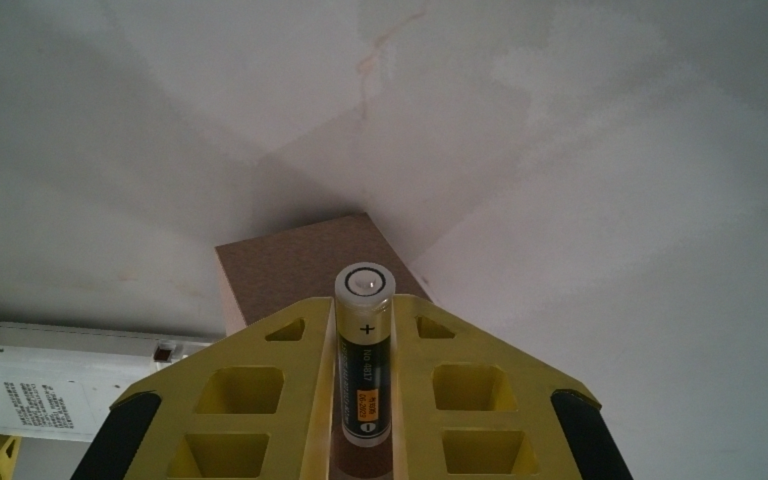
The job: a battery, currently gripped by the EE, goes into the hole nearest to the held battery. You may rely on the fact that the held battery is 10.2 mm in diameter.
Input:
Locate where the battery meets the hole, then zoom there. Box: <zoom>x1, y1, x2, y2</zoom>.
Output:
<zoom>220, 210, 490, 480</zoom>
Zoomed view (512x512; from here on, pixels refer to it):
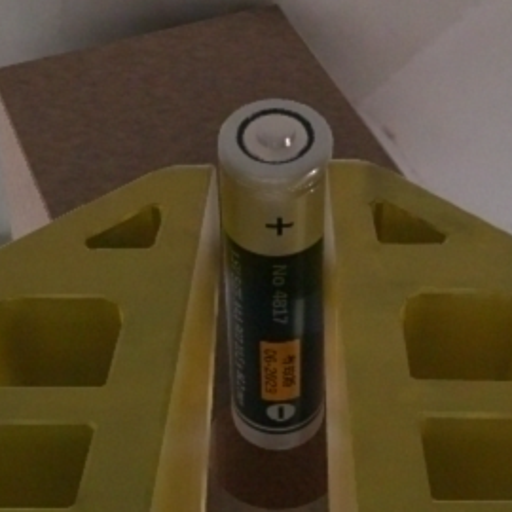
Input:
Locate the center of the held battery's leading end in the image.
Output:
[278, 412]
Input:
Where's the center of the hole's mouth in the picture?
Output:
[277, 446]
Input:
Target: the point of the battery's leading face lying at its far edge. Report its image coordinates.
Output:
[279, 373]
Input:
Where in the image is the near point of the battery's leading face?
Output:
[276, 453]
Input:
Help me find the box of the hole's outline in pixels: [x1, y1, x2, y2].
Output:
[206, 388, 348, 509]
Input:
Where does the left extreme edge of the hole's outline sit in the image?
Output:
[205, 443]
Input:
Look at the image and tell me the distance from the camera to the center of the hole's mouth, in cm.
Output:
15.0 cm
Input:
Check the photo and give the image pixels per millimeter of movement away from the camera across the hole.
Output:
7.6
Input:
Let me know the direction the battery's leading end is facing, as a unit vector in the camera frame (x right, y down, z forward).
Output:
[-0.01, 0.75, 0.66]
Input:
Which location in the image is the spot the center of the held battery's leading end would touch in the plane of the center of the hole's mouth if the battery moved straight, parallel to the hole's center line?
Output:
[277, 431]
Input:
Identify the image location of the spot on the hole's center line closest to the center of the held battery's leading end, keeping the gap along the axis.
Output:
[278, 427]
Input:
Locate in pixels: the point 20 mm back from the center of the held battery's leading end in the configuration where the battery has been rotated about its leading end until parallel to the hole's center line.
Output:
[282, 290]
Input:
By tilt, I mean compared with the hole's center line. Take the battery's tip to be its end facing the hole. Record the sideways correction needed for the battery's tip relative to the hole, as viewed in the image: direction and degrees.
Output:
Left, 2°
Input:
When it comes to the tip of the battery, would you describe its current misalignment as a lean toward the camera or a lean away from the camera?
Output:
Away
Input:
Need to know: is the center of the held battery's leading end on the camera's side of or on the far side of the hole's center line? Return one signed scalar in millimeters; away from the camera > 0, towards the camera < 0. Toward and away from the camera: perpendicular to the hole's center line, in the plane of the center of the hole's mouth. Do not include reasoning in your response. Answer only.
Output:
2.0
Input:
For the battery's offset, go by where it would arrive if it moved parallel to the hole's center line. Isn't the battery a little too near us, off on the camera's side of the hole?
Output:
No
